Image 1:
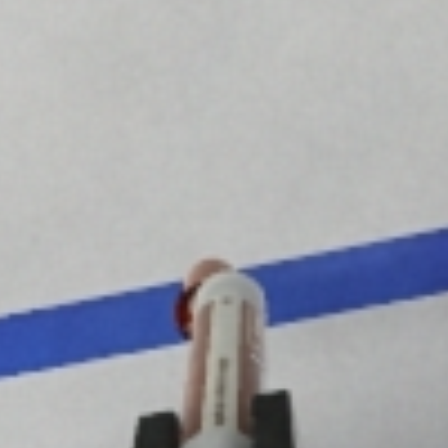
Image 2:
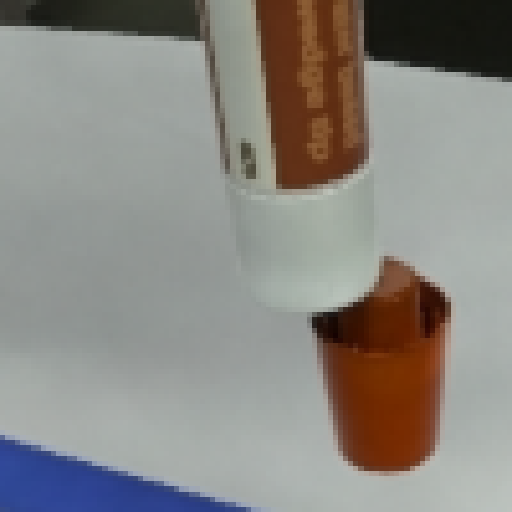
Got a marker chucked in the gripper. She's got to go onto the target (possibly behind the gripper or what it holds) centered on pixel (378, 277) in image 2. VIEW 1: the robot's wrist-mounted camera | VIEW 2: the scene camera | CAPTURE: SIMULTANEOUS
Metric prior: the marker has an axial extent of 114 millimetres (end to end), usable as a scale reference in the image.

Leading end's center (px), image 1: (230, 304)
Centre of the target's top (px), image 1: (208, 323)
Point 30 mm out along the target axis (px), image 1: (200, 375)
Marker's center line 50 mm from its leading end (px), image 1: (226, 394)
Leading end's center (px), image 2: (310, 272)
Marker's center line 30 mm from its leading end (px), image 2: (284, 52)
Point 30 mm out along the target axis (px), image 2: (366, 62)
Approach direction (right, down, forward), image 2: [0.05, 0.70, 0.71]
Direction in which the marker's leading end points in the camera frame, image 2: [0.07, 0.71, 0.70]
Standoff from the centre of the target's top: 2.4 mm
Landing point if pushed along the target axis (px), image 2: (312, 288)
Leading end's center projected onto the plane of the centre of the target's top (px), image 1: (230, 300)
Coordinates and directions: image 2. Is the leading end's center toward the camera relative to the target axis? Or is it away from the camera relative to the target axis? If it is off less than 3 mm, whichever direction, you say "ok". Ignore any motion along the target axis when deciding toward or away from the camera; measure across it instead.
ok
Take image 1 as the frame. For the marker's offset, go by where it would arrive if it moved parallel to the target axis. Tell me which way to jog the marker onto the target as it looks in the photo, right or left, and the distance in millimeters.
Left, 5.0 millimeters
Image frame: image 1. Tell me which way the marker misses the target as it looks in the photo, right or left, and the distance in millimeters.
Right, 5.0 millimeters
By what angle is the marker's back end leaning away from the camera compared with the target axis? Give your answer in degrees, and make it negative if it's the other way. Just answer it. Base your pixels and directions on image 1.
0
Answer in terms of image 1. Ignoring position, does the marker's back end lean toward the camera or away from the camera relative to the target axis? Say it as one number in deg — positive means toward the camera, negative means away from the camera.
0
